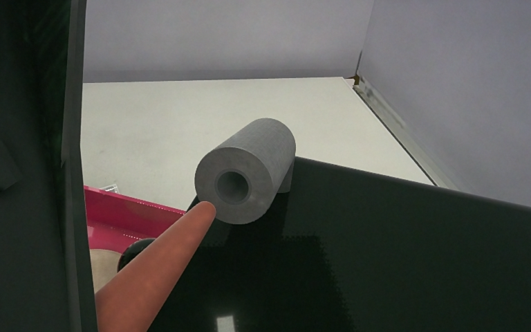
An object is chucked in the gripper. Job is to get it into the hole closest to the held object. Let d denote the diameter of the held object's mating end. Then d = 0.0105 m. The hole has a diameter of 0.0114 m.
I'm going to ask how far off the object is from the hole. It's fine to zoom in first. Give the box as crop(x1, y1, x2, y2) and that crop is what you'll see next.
crop(120, 140, 260, 280)
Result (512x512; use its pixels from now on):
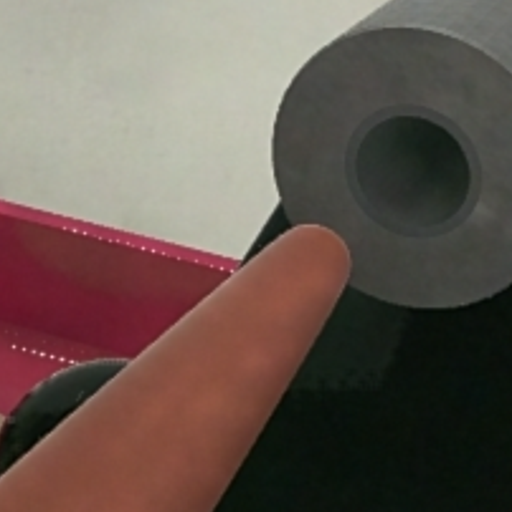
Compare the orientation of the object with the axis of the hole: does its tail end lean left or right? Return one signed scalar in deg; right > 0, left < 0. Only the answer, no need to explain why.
1
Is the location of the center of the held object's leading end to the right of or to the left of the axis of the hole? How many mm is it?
Left, 1.5 mm
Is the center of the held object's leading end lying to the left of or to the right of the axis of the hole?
Left
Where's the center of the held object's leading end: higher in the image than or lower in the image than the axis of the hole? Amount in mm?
Higher, 0.4 mm
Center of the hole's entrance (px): (412, 172)
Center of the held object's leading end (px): (319, 253)
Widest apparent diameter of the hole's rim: 119 px
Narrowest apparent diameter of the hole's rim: 106 px
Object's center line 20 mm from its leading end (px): (213, 378)
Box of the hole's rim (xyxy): [355, 115, 470, 227]
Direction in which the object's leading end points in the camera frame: [0.20, -0.30, 0.93]
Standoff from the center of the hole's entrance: 20.2 mm
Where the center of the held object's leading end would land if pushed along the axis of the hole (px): (397, 167)
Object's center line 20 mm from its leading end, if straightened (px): (207, 377)
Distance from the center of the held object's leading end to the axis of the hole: 1.6 mm
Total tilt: 1°
